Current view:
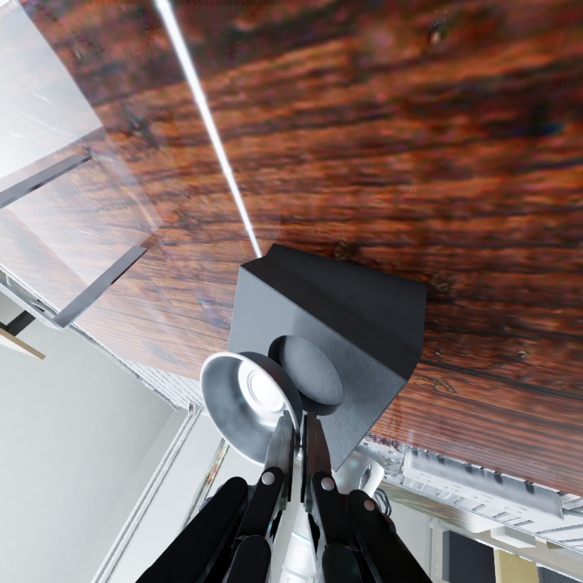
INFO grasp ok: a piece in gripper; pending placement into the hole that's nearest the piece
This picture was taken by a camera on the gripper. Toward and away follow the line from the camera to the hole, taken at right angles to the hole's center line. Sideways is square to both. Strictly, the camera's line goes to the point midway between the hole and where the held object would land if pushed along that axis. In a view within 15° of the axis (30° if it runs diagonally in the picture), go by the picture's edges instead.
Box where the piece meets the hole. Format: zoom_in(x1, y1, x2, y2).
zoom_in(200, 250, 410, 460)
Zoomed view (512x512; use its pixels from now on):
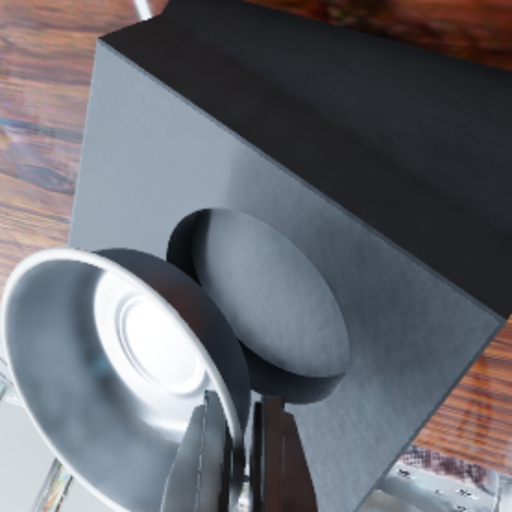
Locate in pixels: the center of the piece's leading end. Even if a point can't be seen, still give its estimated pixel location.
(162, 343)
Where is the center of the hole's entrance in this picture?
(249, 307)
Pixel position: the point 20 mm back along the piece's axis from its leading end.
(111, 390)
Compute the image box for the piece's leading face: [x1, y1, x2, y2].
[86, 249, 251, 434]
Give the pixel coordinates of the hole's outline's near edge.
(306, 257)
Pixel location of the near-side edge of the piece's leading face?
(213, 293)
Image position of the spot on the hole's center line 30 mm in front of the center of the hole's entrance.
(186, 369)
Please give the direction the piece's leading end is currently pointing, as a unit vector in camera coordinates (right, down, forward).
[0.54, -0.28, 0.79]
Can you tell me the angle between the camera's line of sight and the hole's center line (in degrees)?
53°
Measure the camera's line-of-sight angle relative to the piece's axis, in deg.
53°
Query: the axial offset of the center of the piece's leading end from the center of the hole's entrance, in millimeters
35.4 mm
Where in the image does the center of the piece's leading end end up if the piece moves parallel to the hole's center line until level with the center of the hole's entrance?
(241, 273)
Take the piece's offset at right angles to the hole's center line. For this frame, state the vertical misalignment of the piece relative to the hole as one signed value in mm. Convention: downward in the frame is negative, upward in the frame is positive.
+9.2 mm
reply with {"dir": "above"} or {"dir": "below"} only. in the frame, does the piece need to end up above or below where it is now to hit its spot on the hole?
{"dir": "below"}
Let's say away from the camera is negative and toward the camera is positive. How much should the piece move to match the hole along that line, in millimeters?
-8.2 mm
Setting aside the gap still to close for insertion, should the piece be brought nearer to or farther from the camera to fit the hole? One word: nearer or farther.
farther
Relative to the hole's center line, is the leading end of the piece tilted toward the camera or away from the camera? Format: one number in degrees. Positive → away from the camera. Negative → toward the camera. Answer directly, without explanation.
+7
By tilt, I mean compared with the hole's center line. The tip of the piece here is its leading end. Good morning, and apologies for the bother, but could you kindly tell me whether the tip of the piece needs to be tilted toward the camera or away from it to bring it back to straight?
Toward
